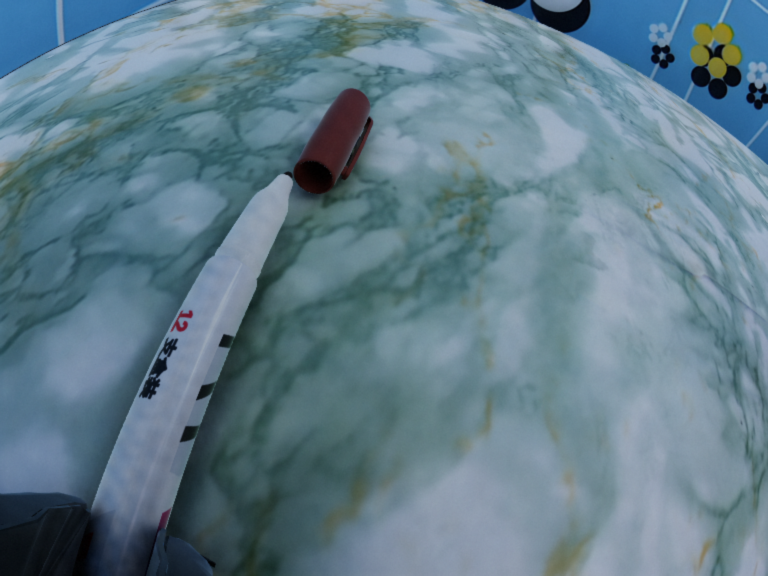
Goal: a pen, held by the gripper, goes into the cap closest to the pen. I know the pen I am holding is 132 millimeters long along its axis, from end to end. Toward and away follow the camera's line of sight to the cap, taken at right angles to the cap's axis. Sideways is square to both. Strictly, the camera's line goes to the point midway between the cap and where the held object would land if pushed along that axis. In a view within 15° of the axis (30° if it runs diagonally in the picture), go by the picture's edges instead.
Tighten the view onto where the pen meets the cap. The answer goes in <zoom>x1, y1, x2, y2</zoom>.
<zoom>200, 100, 380, 280</zoom>
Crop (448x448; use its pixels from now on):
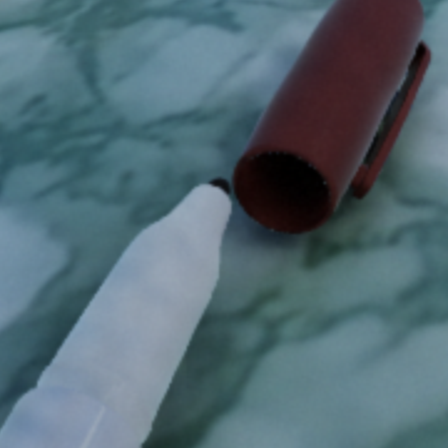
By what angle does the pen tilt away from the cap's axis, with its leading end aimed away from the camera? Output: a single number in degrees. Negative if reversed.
+3
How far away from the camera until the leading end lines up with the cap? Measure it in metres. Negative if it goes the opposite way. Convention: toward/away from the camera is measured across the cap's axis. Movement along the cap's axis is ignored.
+0.0003
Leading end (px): [223, 182]
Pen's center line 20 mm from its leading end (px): [142, 318]
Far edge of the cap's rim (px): [264, 223]
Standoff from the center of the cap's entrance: 0.0031 m
